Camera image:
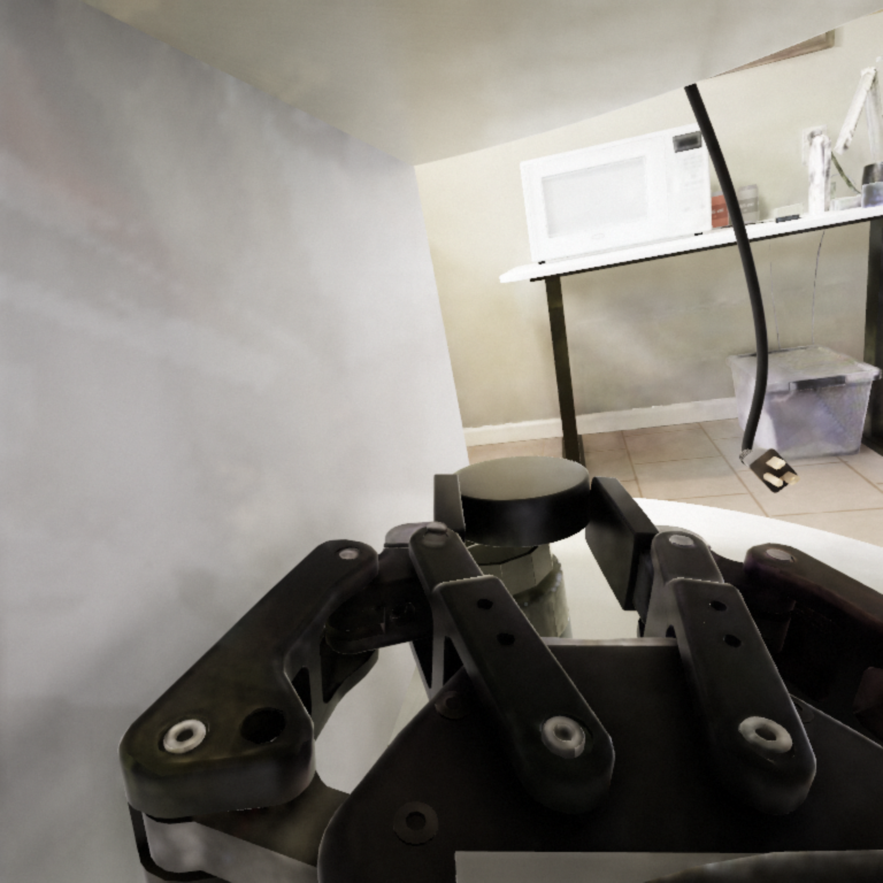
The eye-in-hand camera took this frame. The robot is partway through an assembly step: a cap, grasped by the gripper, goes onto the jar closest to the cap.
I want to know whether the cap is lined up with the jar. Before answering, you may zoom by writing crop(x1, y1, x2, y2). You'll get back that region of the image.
crop(410, 360, 750, 700)
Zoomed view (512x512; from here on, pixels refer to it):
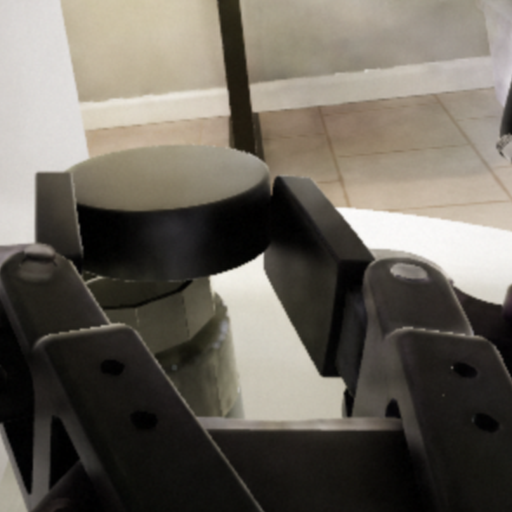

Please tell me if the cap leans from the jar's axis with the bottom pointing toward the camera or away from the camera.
Toward

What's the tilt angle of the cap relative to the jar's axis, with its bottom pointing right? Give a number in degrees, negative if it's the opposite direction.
-3

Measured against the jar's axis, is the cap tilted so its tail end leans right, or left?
Right

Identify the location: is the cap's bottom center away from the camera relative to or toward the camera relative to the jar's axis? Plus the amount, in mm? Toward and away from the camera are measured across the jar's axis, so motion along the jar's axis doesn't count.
Toward, 0.8 mm
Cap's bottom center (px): (164, 238)
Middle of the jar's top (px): (119, 263)
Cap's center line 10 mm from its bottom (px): (160, 193)
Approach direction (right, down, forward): [0.18, 0.94, 0.30]
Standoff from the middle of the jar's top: 4.5 mm
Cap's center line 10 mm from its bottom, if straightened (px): (157, 195)
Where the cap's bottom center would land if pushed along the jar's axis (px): (167, 257)
